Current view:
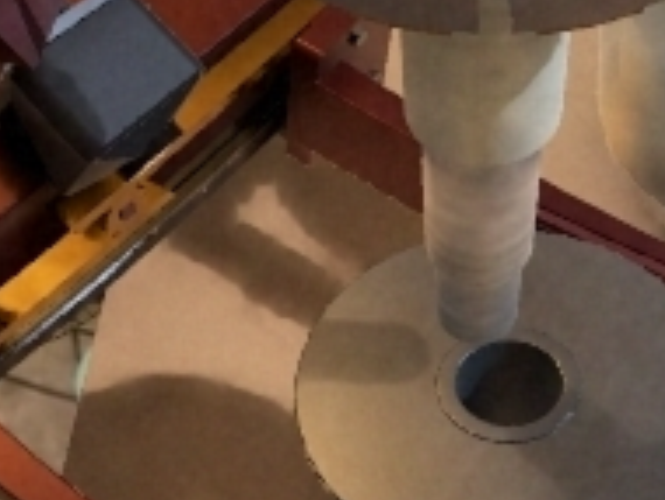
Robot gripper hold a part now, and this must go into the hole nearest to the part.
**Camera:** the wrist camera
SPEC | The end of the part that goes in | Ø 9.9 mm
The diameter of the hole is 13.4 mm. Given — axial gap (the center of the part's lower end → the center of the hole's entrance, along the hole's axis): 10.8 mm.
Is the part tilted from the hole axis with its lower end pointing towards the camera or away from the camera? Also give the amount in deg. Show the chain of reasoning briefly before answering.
If it were straight, the part would be seen about 31° from end-on
It's seen about 27° from end-on
Its rear end leans 31 - 27 = 4° towards the camera, so its lower end points away from the camera
=> Away, 4°
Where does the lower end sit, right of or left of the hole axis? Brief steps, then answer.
Lower end at (477, 314), hole at (509, 382)
Gap along the axis ≈ 10.8 mm
Pushed straight in, it lands at (475, 352)
Its miss has a component of 35.5 px left
Scale that way ≈ 7.69 px/mm
Offset = 35.5 / 7.69 = 4.6 mm
=> Left
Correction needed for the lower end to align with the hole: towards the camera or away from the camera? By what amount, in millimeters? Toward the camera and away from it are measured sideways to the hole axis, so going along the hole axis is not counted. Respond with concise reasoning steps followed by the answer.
Lower end at (477, 314), hole at (509, 382)
Gap along the axis ≈ 10.8 mm
Pushed straight in, it lands at (475, 352)
Its miss has a component of 28.4 px away from the camera
Scale that way ≈ 6.07 px/mm
Offset = 28.4 / 6.07 = 4.7 mm
=> Towards, 4.7 mm
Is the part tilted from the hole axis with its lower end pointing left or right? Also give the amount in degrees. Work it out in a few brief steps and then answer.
Lower end at (477, 314)
50 mm back along its center line: (483, 73)
If it were straight, that would be at (486, 48)
The difference has a component of 1.2 px left
At about 10.71 px/mm, that's 1.2 / 10.71 = 0.1 mm
Its rear end leans asin(0.1 / 50) = 0° that way
=> 0°
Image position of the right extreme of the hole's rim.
(562, 383)
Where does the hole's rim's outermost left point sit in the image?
(455, 379)
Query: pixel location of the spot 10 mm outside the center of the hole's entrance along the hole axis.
(512, 348)
